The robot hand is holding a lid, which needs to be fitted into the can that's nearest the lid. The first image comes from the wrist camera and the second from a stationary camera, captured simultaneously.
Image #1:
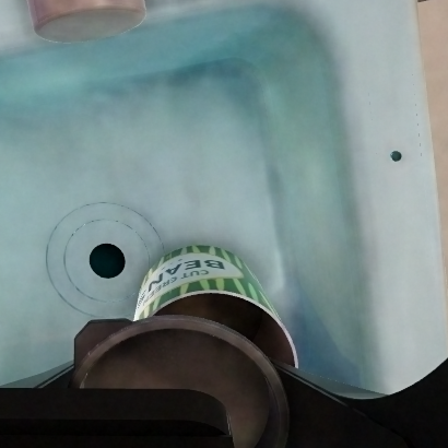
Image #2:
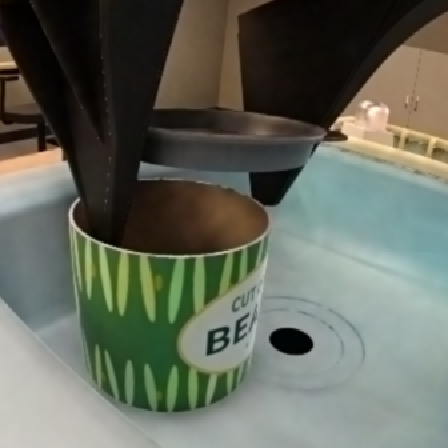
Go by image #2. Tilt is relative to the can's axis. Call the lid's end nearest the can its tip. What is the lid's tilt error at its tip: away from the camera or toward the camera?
The tip is off by 2.6° toward the camera.

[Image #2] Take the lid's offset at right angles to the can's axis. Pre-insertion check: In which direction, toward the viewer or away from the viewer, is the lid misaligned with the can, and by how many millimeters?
Away from the viewer, 6.2 mm

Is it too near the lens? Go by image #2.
No

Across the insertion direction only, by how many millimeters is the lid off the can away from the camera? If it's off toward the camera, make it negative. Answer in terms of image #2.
+6.2 mm

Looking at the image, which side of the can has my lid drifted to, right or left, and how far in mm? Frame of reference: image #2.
Right, 11.7 mm

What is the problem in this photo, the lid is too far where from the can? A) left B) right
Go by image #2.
B

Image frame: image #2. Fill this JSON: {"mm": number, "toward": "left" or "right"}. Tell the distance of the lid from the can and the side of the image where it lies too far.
{"mm": 11.7, "toward": "right"}
